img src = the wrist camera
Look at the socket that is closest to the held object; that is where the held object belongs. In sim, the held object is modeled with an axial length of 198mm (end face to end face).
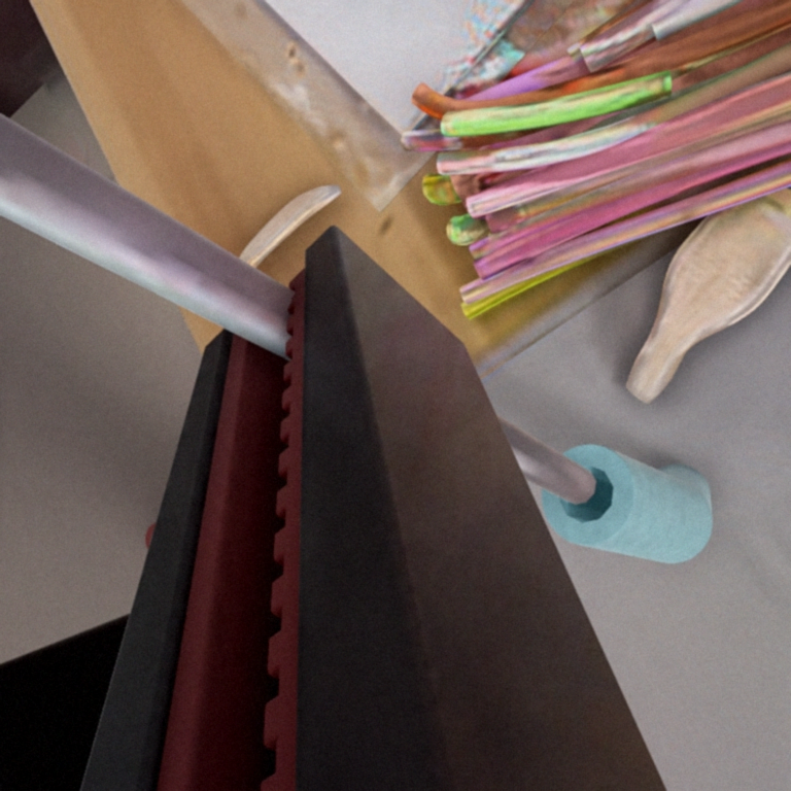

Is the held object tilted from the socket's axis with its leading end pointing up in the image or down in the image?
Down
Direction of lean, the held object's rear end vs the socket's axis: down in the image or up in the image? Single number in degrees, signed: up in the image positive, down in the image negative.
5
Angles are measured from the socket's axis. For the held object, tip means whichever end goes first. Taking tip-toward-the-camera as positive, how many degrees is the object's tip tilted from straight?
-2 degrees
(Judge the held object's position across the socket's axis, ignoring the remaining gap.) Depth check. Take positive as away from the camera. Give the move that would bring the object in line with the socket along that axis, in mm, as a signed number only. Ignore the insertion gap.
+4.0
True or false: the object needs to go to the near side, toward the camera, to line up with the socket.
False
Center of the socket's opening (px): (585, 493)
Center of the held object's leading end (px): (578, 485)
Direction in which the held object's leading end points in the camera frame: [0.61, 0.33, 0.72]
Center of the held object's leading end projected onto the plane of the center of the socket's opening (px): (605, 494)
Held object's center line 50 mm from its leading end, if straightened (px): (402, 427)
